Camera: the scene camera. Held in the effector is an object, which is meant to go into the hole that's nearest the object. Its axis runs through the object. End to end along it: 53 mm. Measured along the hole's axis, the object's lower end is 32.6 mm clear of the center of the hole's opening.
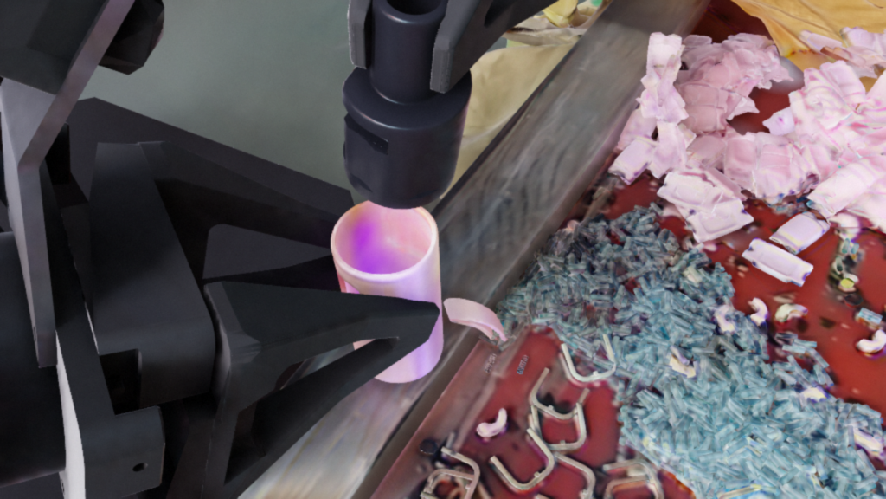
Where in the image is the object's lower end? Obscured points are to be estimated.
(400, 163)
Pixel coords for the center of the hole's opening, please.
(384, 235)
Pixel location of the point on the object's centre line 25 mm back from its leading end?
(405, 96)
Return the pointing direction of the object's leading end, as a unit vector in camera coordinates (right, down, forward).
[-0.10, 0.46, 0.88]
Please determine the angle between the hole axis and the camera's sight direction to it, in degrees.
42°
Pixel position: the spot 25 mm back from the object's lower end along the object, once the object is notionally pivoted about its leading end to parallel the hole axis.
(391, 78)
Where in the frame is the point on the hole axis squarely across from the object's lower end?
(372, 149)
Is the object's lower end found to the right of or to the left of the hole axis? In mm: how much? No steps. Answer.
Right, 6.4 mm
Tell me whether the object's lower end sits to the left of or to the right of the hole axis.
Right
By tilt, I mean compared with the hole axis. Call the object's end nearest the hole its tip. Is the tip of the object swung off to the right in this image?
No.
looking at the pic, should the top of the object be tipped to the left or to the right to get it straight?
left
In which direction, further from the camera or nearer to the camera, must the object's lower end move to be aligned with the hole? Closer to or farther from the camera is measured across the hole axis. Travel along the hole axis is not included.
Further
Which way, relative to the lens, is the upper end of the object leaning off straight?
Toward the lens
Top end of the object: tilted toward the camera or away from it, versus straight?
Toward
